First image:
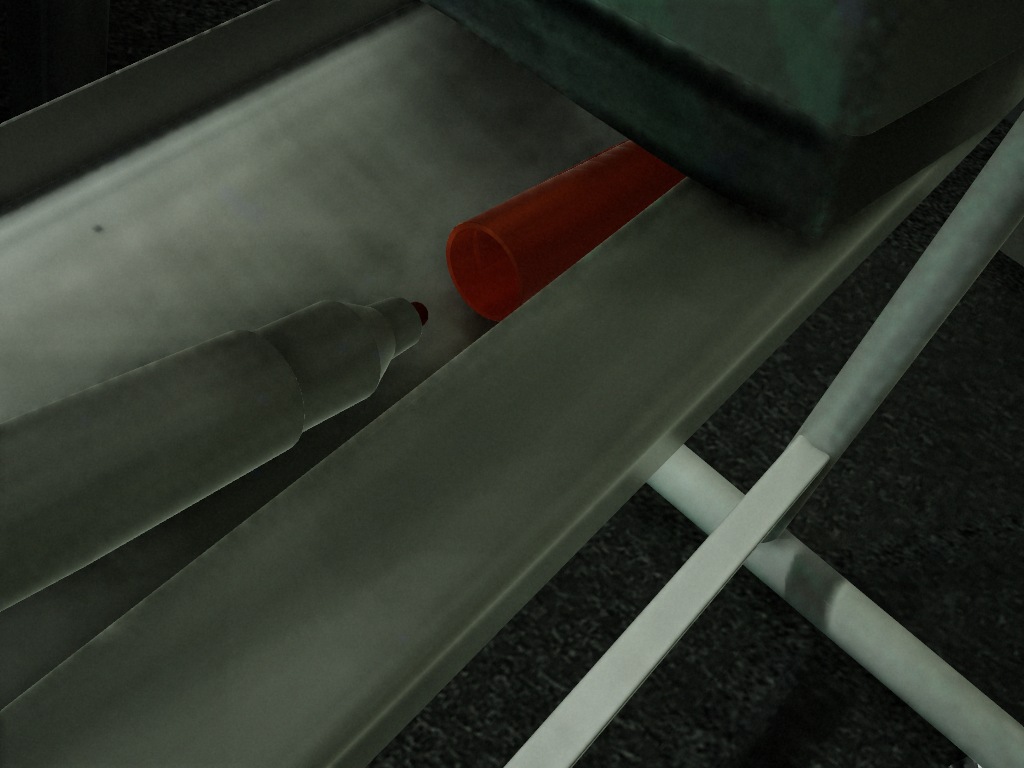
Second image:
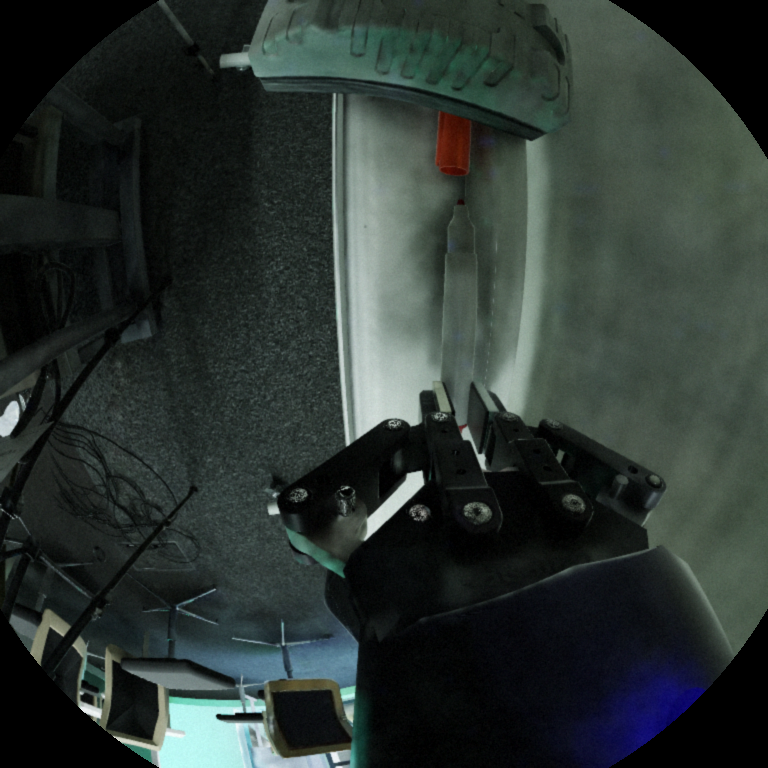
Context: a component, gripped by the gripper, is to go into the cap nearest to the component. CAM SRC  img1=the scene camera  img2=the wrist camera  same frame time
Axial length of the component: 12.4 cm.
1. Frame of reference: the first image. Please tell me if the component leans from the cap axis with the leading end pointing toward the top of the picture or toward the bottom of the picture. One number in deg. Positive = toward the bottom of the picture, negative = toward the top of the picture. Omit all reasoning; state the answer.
2
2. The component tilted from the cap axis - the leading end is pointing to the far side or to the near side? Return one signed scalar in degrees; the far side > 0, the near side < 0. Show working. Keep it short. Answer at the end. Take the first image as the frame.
Leading end at (423, 311)
50 mm back along its center line: (123, 455)
If it were straight, that would be at (109, 484)
The difference has a component of 22.0 px to the near side
At about 3.19 px/mm, that's 22.0 / 3.19 = 6.9 mm
Its tail end leans asin(6.9 / 50) = 8° that way, so its leading end points to the far side
=> 8
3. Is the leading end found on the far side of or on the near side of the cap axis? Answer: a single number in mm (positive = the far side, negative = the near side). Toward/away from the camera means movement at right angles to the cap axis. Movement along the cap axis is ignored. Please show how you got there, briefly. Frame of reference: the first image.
The first image: leading end at (423, 311), cap at (483, 272)
The second image: leading end at (460, 199), cap at (453, 171)
Let g be the gap along the axis, d the offset away from the first image's camera, and s the offset downward in the first image
s ≈ 0.7 mm
In the first image it looks 9.8 mm out along the axis: 0.79 g + 0.61 d = 9.8
In the second image it looks 4.8 mm across the axis (right is positive): -0.85 d + 0.53 s = 4.8
Solving: g = 16.4 mm, d = -5.2 mm
=> -5.2
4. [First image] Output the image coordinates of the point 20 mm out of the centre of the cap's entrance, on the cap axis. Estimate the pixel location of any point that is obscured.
(384, 327)
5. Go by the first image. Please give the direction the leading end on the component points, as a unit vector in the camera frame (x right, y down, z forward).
[0.61, -0.36, 0.70]
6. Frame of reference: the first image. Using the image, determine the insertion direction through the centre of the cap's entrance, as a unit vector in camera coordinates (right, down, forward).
[0.68, -0.43, 0.59]
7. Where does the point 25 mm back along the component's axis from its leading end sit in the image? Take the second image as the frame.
(461, 245)
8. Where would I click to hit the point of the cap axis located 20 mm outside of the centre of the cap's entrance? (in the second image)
(450, 205)
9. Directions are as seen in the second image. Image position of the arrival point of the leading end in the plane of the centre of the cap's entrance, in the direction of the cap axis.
(463, 170)
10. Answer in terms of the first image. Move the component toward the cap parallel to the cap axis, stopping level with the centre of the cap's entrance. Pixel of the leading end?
(505, 265)
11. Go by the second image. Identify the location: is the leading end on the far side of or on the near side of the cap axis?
Near side
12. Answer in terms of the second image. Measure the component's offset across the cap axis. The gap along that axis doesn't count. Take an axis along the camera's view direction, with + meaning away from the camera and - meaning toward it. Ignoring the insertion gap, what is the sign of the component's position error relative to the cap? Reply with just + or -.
-
